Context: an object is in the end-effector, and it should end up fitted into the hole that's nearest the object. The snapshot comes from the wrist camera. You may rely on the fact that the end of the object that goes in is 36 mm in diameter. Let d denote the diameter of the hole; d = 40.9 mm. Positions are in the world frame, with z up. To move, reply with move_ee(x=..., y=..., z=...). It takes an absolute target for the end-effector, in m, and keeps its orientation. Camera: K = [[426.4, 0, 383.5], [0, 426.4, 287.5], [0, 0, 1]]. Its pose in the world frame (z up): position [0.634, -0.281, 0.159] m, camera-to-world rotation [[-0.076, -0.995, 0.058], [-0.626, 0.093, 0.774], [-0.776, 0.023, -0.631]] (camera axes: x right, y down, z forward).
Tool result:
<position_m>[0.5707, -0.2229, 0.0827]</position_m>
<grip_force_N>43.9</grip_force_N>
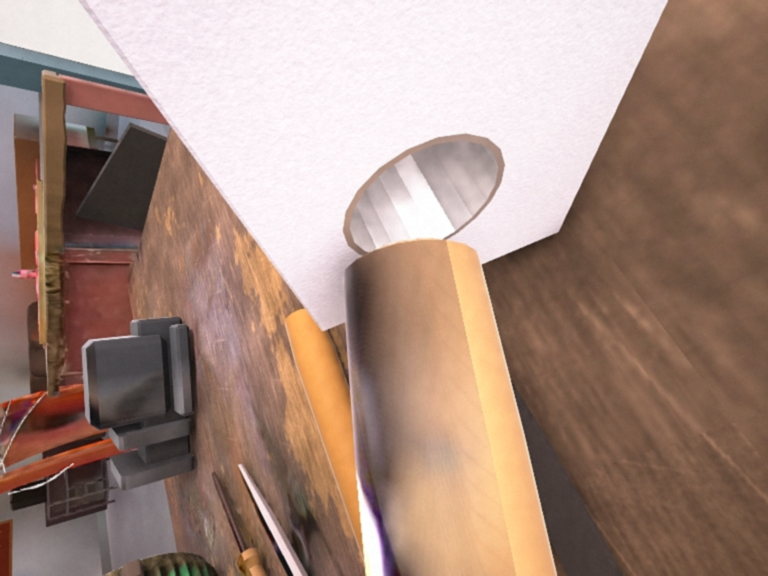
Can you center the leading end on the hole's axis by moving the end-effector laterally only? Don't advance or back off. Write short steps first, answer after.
Now at [0.5707, -0.2229, 0.0827]
Move by [0.0050, -0.0088, -0.0038]
x: 0.5707 + 0.0050 = 0.5757
y: -0.2229 - 0.0088 = -0.2317
z: 0.0827 - 0.0038 = 0.0789
=> move_ee(x=0.5757, y=-0.2317, z=0.0789)

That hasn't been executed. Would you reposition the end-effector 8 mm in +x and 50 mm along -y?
move_ee(x=0.5787, y=-0.2729, z=0.0827)
